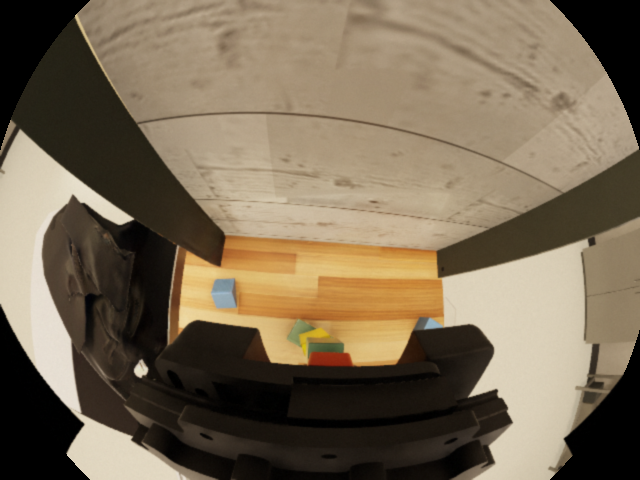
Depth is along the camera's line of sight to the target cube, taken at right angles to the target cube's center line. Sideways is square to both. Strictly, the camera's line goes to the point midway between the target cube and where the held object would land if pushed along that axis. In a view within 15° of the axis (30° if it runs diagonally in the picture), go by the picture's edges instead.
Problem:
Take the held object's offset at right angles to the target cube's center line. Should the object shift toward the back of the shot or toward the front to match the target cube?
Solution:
Toward the front
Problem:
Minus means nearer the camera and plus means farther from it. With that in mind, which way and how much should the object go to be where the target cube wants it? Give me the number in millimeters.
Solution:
-2.8 mm
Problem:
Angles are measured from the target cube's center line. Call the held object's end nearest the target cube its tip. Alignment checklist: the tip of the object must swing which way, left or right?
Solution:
left
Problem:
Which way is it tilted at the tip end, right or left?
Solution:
right
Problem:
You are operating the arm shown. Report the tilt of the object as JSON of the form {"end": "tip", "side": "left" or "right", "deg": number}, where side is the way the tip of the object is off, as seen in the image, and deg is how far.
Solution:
{"end": "tip", "side": "right", "deg": 10}
